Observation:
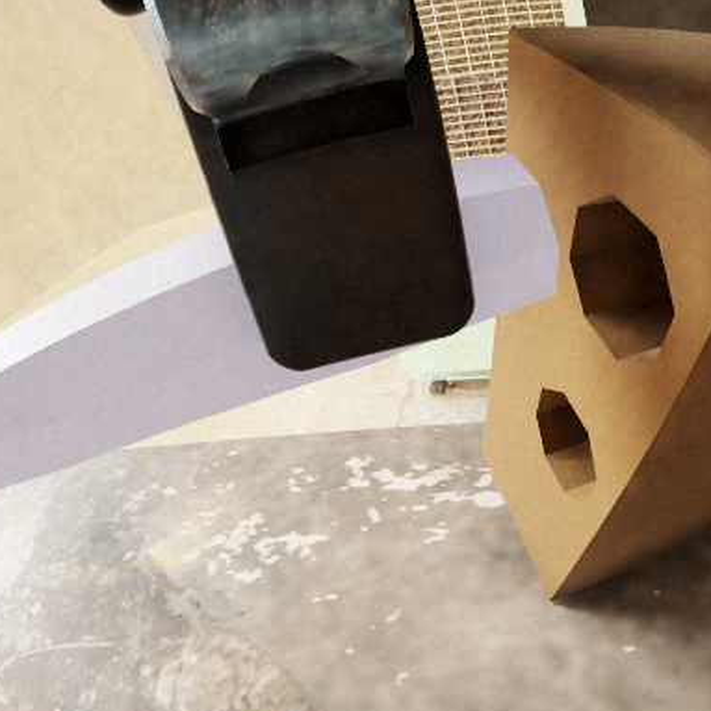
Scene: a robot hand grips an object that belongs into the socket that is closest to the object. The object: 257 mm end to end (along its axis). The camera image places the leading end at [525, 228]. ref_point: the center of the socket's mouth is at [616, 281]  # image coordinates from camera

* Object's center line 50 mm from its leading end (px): [158, 345]
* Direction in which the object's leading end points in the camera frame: [0.95, -0.30, -0.07]
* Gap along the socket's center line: 11.4 mm
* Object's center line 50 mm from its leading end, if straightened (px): [143, 343]
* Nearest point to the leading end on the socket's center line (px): [546, 298]
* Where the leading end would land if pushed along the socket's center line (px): [596, 214]
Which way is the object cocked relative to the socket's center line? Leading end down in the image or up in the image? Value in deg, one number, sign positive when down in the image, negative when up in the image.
-1
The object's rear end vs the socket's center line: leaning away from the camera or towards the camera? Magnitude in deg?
Away, 6°
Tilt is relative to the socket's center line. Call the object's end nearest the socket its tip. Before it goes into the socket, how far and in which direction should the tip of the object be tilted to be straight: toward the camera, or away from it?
6° away from the camera
